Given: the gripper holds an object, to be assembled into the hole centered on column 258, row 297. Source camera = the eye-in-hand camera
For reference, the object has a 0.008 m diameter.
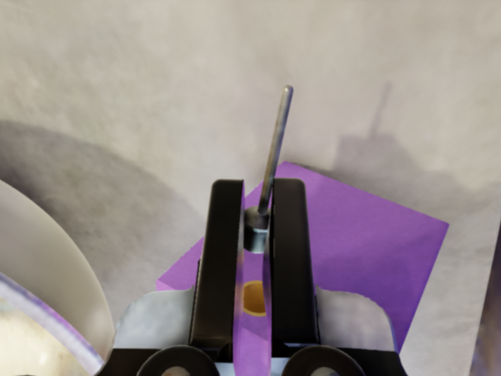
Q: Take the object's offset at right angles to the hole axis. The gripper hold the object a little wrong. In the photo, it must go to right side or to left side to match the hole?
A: Right side
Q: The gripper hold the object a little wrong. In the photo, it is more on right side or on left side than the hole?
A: Left side
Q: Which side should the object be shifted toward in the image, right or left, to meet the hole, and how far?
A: Right, 2 mm
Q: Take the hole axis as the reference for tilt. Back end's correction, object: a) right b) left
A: b
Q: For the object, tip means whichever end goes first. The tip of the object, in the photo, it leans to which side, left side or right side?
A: left
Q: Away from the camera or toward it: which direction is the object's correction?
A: Away from the camera.
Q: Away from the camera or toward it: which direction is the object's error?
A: Toward the camera.
